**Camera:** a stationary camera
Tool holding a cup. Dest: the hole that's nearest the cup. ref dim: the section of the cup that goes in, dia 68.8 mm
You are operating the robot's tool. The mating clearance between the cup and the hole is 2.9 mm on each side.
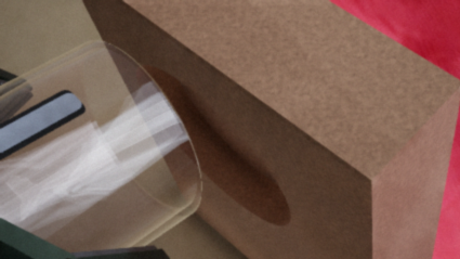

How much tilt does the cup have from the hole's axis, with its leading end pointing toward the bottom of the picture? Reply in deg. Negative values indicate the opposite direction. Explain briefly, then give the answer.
Leading end at [138, 130]
30 mm back along its center line: [64, 174]
If it were straight, that would be at [72, 189]
The difference has a component of 15.6 px toward the top of the picture
At about 3.07 px/mm, that's 15.6 / 3.07 = 5.1 mm
Its back end leans asin(5.1 / 30) = 10° that way, so its leading end points toward the bottom of the picture
=> 10
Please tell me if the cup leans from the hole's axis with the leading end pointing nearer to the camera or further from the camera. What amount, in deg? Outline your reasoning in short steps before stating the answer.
If it were straight, the cup would be seen about 79° from end-on
It's seen about 67° from end-on
Its back end leans 79 - 67 = 12° nearer to the camera, so its leading end points further from the camera
=> Further, 12°
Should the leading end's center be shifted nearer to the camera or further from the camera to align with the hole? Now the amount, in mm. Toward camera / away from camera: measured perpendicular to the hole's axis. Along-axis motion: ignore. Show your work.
Leading end at [138, 130], hole at [211, 148]
Gap along the axis ≈ 13.2 mm
Pushed straight in, it lands at [165, 105]
Its miss has a component of 4.2 px further from the camera
Scale that way ≈ 0.67 px/mm
Offset = 4.2 / 0.67 = 6.3 mm
=> Nearer, 6.3 mm
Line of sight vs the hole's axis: 76°
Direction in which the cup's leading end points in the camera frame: [0.70, -0.49, 0.51]
